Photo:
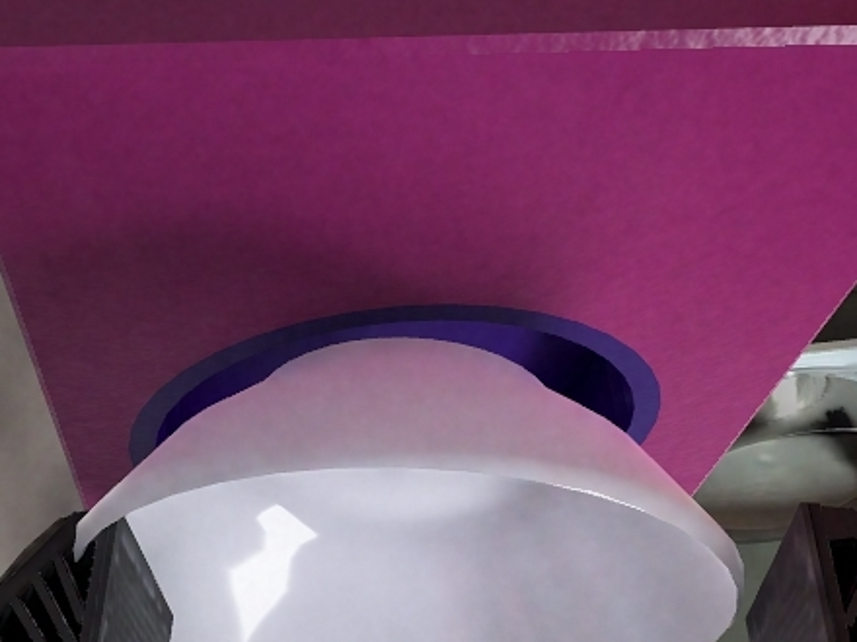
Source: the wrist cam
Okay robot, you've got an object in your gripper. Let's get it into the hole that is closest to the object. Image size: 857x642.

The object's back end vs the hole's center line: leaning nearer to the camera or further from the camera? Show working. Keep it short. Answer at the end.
Leading end at x=403, y=420
20 mm back along its center line: x=399, y=580
If it were straight, that would be at x=422, y=583
The difference has a component of 3.6 px nearer to the camera
At about 2.97 px/mm, that's 3.6 / 2.97 = 1.2 mm
Its back end leans asin(1.2 / 20) = 3° that way, so its leading end points further from the camera
Final answer: nearer
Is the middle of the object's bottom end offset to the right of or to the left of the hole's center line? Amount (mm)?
1.4 mm right
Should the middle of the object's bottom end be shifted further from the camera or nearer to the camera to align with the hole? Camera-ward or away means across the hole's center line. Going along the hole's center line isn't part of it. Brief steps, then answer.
Leading end at x=403, y=420, hole at x=394, y=444
Gap along the axis ≈ 6.0 mm
Pushed straight in, it lands at x=397, y=376
Its miss has a component of 67.2 px nearer to the camera
Scale that way ≈ 3.54 px/mm
Offset = 67.2 / 3.54 = 19.0 mm
Final answer: further
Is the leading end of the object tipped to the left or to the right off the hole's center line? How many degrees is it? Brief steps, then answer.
Leading end at x=403, y=420
20 mm back along its center line: x=399, y=580
If it were straight, that would be at x=422, y=583
The difference has a component of 22.0 px to the left
At about 9.18 px/mm, that's 22.0 / 9.18 = 2.4 mm
Its back end leans asin(2.4 / 20) = 7° that way, so its leading end points to the right
Final answer: 7 deg right
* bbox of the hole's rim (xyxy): [154, 320, 633, 532]
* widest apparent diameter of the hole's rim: 480 px
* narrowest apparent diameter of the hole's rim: 206 px
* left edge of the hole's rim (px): x=160, y=470
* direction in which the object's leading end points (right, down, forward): [0.05, -0.85, 0.52]
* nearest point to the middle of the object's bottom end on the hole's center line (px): x=399, y=485
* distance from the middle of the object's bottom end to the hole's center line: 19.1 mm
